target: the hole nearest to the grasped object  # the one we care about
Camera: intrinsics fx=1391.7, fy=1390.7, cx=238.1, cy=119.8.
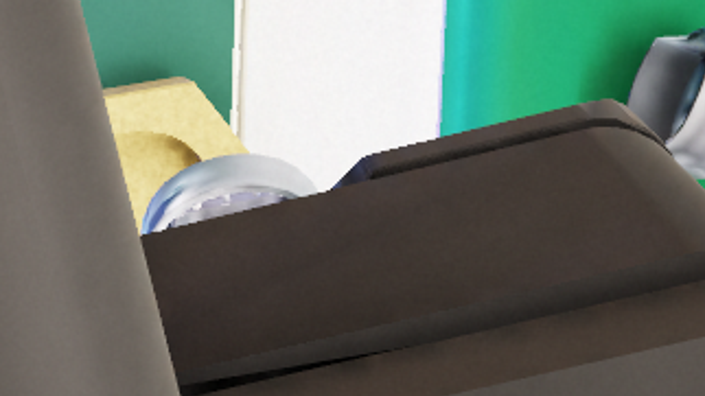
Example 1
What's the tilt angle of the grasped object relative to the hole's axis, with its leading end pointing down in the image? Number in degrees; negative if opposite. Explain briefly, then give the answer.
Leading end at [240, 258]
10 mm back along its center line: [245, 288]
If it were straight, that would be at [256, 275]
The difference has a component of 12.9 px down in the image
At about 8.13 px/mm, that's 12.9 / 8.13 = 1.6 mm
Its tail end leans asin(1.6 / 10) = 9° that way, so its leading end points up in the image
=> -9
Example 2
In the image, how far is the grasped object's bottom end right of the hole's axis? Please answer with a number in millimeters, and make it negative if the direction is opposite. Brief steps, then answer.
Leading end at [240, 258], hole at [137, 227]
Gap along the axis ≈ 62.3 mm
Pushed straight in, it lands at [171, 186]
Its miss has a component of 34.6 px right
Scale that way ≈ 5.8 px/mm
Offset = 34.6 / 5.8 = 6.0 mm
=> 6.0
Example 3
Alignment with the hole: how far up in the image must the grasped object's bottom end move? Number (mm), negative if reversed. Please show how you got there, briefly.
Leading end at [240, 258], hole at [137, 227]
Gap along the axis ≈ 62.3 mm
Pushed straight in, it lands at [171, 186]
Its miss has a component of 40.5 px up in the image
Scale that way ≈ 5.76 px/mm
Offset = 40.5 / 5.76 = 7.0 mm
=> -7.0
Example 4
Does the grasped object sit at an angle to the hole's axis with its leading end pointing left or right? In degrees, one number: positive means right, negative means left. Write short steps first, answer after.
Leading end at [240, 258]
10 mm back along its center line: [245, 288]
If it were straight, that would be at [256, 275]
The difference has a component of 10.4 px left
At about 8.13 px/mm, that's 10.4 / 8.13 = 1.3 mm
Its tail end leans asin(1.3 / 10) = 7° that way, so its leading end points right
=> 7
